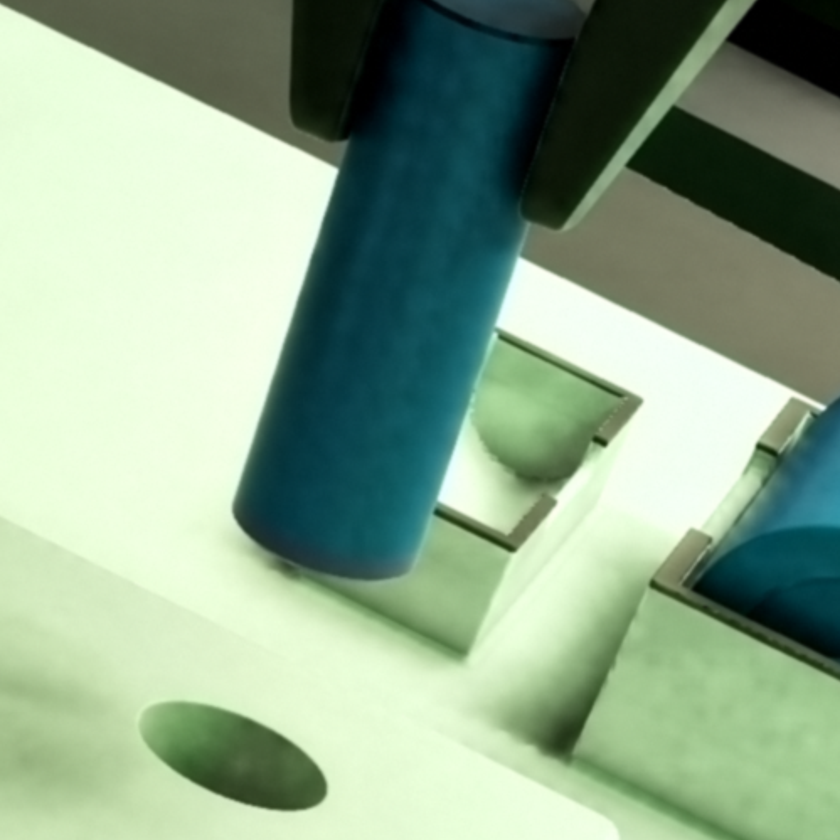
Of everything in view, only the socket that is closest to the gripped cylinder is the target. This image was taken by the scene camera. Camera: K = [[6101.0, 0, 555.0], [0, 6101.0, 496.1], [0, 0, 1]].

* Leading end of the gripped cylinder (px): [322, 537]
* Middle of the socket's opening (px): [233, 754]
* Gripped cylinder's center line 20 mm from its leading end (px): [392, 324]
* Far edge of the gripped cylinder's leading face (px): [338, 501]
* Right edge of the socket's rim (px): [325, 794]
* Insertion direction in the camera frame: [-0.38, 0.86, 0.35]
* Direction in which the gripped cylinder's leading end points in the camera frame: [-0.30, 0.87, 0.39]
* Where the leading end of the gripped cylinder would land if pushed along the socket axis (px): [232, 745]
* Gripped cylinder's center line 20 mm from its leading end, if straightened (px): [413, 328]
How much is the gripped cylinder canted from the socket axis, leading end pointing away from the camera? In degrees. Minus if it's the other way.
+2
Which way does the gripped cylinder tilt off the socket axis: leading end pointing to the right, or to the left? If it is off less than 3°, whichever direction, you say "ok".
Right
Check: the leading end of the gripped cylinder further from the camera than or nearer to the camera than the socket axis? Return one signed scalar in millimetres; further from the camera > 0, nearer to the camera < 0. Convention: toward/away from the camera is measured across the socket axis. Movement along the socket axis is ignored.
+1.6
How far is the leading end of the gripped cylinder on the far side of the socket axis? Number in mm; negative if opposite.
+1.6
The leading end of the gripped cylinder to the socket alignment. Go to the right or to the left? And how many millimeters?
0.3 mm right
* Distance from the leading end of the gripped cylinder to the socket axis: 1.7 mm
